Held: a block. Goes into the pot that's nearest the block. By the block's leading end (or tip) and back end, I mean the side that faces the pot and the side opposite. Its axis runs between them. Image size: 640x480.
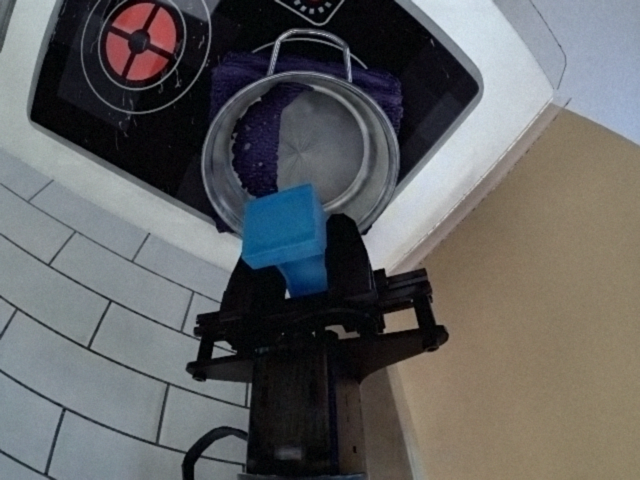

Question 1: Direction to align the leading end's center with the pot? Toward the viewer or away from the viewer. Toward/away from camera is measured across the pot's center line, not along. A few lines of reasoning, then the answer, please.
Leading end at [302, 233], pot at [301, 173]
Gap along the axis ≈ 15.2 mm
Pushed straight in, it lands at [301, 216]
Its miss has a component of 42.7 px away from the viewer
Scale that way ≈ 1.76 px/mm
Offset = 42.7 / 1.76 = 24.3 mm
Final answer: toward
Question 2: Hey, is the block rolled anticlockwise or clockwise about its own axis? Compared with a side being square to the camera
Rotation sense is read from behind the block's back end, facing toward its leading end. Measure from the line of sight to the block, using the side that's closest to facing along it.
anticlockwise
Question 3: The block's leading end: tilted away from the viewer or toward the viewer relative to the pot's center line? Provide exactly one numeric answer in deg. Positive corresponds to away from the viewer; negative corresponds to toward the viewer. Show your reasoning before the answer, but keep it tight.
If it were straight, the block would be seen about 35° from end-on
It's seen about 54° from end-on
Its back end leans 54 - 35 = 19° away from the viewer, so its leading end points toward the viewer
Final answer: -19
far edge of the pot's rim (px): [306, 251]
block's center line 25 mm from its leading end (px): [305, 279]
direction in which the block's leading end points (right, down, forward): [-0.09, -0.82, 0.56]
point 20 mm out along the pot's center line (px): [302, 192]
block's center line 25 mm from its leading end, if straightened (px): [304, 267]
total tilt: 19 degrees
